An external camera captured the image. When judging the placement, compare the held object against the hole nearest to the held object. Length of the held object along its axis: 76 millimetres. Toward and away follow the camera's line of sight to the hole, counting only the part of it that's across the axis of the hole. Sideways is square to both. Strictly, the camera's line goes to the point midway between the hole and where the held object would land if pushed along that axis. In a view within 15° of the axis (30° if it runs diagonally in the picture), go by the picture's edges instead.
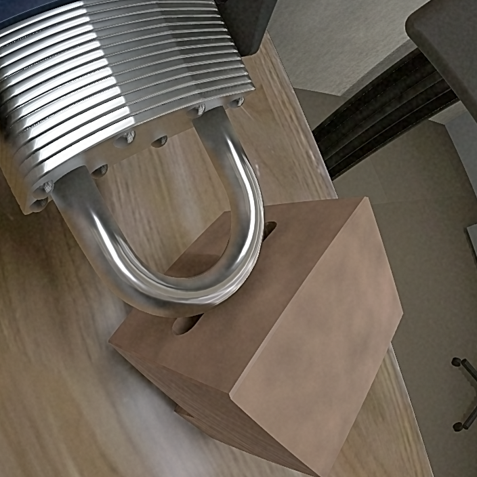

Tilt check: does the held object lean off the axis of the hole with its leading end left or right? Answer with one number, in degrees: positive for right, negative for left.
-4

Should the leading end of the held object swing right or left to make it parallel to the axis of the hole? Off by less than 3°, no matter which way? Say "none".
Right

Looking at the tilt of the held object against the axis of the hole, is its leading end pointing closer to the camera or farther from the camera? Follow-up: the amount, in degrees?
11° closer

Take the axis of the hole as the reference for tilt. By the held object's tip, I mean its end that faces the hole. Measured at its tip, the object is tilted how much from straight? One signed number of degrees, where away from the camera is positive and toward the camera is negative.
-11°

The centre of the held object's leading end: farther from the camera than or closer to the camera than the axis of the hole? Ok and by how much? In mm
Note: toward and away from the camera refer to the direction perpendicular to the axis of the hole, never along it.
15.3 mm closer
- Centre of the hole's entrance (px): (226, 271)
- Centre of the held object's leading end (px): (230, 296)
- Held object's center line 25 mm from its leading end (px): (172, 194)
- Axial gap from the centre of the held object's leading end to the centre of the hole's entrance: 2.1 mm
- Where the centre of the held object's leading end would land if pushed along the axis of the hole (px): (235, 303)
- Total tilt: 12°
